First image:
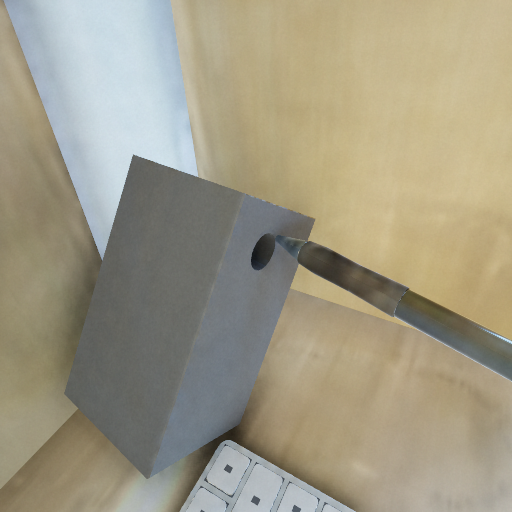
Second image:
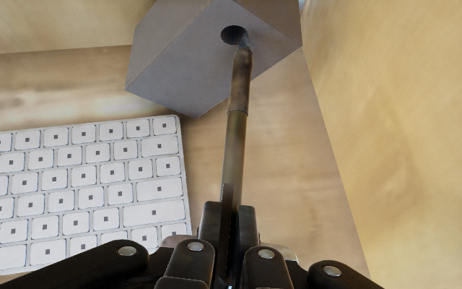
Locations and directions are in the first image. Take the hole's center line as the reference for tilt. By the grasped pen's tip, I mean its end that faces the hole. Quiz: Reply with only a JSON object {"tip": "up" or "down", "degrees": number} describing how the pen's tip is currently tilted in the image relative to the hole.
{"tip": "up", "degrees": 5}
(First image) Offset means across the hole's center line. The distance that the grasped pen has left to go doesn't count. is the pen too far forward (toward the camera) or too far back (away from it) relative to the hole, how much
too far back, 1.6 mm
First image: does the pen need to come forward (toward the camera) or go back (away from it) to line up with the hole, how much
forward, 1.6 mm
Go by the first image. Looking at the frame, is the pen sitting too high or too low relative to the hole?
Too high
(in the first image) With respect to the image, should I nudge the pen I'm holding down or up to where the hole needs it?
down
